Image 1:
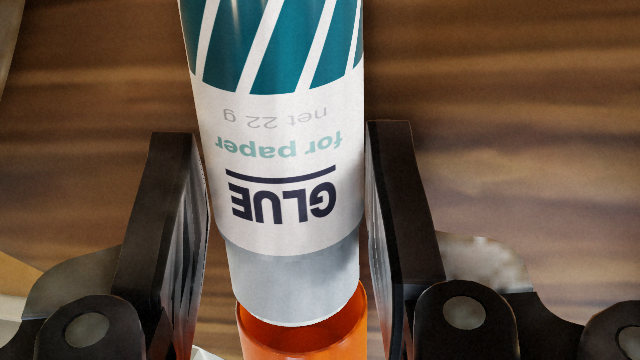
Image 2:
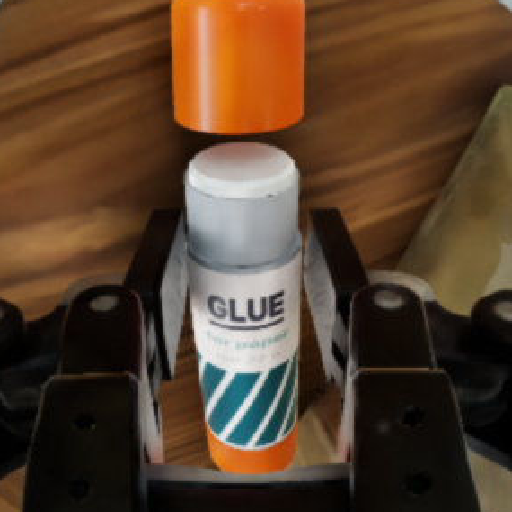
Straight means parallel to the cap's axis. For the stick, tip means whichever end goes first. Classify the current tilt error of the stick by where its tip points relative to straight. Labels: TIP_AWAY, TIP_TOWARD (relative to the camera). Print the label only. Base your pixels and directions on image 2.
TIP_TOWARD
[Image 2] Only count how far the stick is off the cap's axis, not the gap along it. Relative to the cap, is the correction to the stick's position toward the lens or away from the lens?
Away from the lens
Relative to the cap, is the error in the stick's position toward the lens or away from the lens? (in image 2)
Toward the lens
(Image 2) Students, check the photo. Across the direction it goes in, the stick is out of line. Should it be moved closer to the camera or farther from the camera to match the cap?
Farther
